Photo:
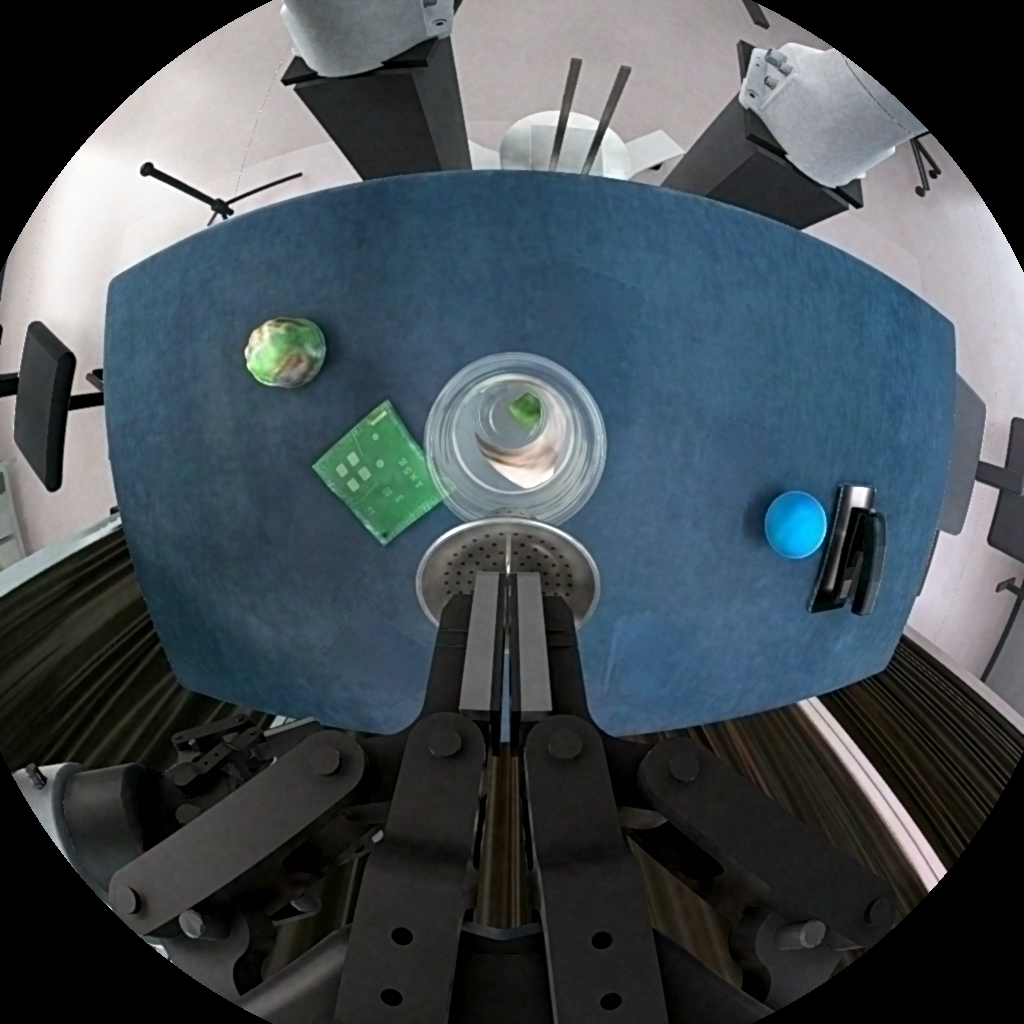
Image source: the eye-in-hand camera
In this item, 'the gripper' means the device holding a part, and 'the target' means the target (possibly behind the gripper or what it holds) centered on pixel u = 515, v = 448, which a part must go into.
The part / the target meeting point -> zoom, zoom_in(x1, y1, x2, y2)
zoom_in(280, 230, 800, 750)
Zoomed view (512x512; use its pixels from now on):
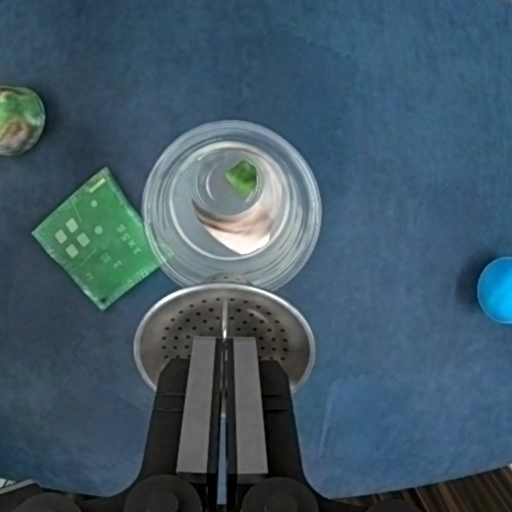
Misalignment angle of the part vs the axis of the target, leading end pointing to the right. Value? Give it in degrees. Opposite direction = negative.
1
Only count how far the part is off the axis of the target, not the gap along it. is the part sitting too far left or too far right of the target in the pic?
too far left
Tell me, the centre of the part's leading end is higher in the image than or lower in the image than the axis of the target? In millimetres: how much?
lower, 25.9 mm
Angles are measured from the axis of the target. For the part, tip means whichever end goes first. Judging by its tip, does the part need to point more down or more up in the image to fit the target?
down
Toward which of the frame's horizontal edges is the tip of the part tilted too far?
Toward the top edge
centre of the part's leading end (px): x=226, y=300
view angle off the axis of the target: 8°
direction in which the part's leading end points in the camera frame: [0.01, -0.52, 0.85]
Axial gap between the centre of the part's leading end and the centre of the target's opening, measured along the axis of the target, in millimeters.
Unclear from nearly end-on: about 0 to 6 mm. A side view would settle it.
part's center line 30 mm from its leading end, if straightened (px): x=226, y=344
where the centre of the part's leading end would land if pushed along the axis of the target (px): x=226, y=296
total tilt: 14°
